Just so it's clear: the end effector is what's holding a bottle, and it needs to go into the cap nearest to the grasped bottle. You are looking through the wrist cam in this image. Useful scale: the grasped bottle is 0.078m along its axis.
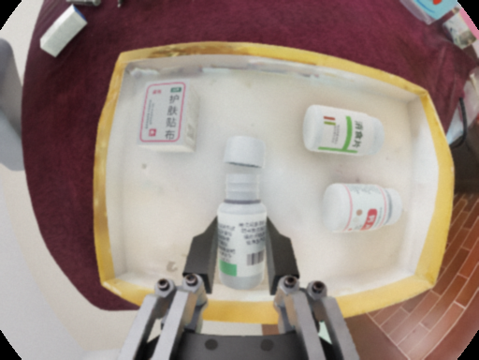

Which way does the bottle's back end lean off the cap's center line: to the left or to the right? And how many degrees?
7 deg right
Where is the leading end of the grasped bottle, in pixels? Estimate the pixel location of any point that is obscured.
[242, 174]
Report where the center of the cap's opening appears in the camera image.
[243, 164]
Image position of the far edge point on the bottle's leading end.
[242, 174]
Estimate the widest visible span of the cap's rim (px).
38
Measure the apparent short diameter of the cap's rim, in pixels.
2
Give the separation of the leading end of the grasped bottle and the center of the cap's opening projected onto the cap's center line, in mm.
6.5
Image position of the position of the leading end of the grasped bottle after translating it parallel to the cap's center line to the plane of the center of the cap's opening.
[243, 164]
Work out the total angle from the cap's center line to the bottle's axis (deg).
7
